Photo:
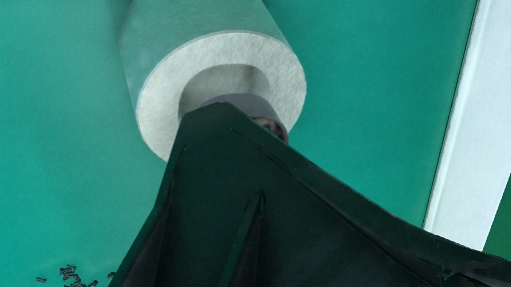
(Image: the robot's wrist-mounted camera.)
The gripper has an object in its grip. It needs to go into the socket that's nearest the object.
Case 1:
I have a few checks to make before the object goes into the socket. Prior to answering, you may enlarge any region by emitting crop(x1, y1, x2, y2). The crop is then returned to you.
crop(130, 0, 330, 200)
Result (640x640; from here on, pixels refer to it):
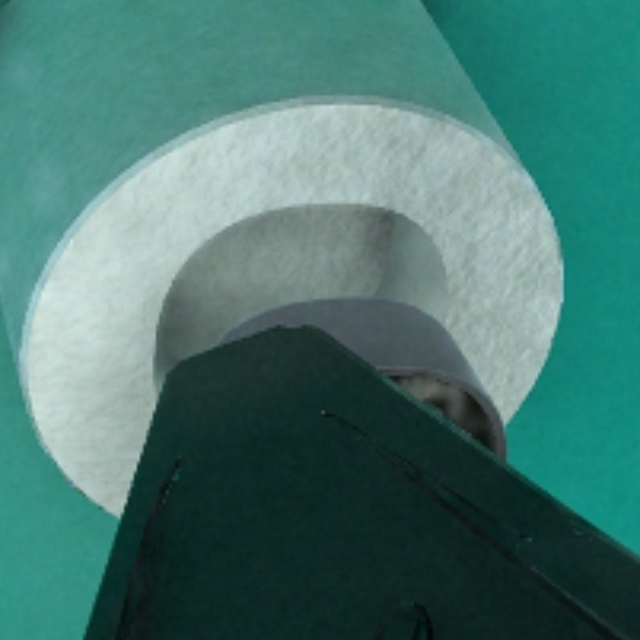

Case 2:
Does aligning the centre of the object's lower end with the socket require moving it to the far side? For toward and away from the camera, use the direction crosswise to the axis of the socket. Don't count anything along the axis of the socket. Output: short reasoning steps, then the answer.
Leading end at (316, 425), socket at (303, 345)
Gap along the axis ≈ 11.6 mm
Pushed straight in, it lands at (280, 337)
Its miss has a component of 15.3 px to the near side
Scale that way ≈ 9.1 px/mm
Offset = 15.3 / 9.1 = 1.7 mm
Final answer: Yes

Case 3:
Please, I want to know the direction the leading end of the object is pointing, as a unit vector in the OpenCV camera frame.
[-0.28, -0.65, 0.71]

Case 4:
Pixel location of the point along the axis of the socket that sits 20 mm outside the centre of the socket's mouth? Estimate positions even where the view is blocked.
(368, 501)
